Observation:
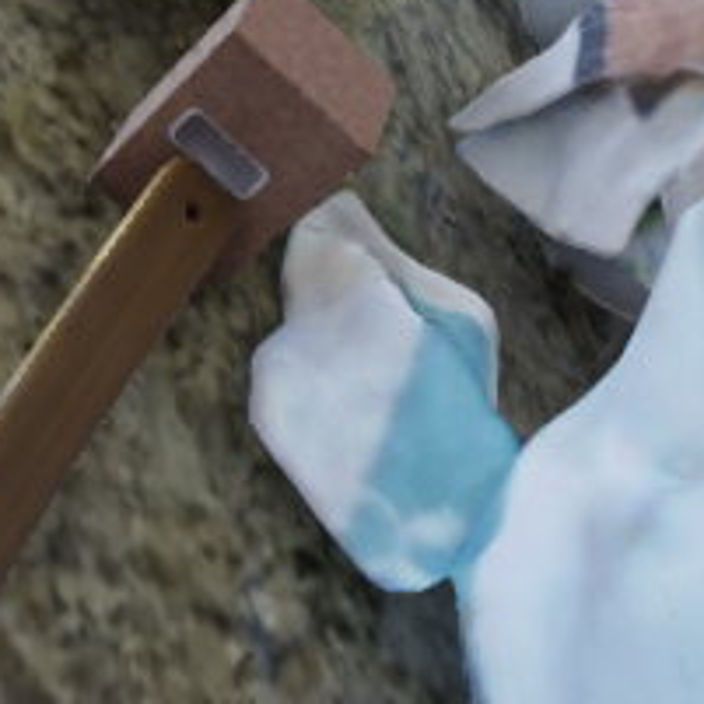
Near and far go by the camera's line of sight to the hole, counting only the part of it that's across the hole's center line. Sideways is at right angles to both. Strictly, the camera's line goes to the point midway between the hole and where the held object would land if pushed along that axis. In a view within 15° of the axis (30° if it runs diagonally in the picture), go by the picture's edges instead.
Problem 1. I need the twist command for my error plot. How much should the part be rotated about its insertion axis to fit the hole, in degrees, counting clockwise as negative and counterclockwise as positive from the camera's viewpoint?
8°

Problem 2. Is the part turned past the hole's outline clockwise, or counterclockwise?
clockwise

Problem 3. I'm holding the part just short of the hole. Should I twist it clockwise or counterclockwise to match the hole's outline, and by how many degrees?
Counterclockwise, 8 degrees.

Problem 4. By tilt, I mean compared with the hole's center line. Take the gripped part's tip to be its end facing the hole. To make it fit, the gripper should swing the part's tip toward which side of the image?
Left

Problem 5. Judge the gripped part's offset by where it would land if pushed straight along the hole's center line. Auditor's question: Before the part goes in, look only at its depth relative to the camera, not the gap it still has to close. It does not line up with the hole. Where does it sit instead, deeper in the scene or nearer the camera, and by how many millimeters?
Deeper in the scene, 9.6 mm

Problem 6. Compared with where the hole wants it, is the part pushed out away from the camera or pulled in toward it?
Pushed out
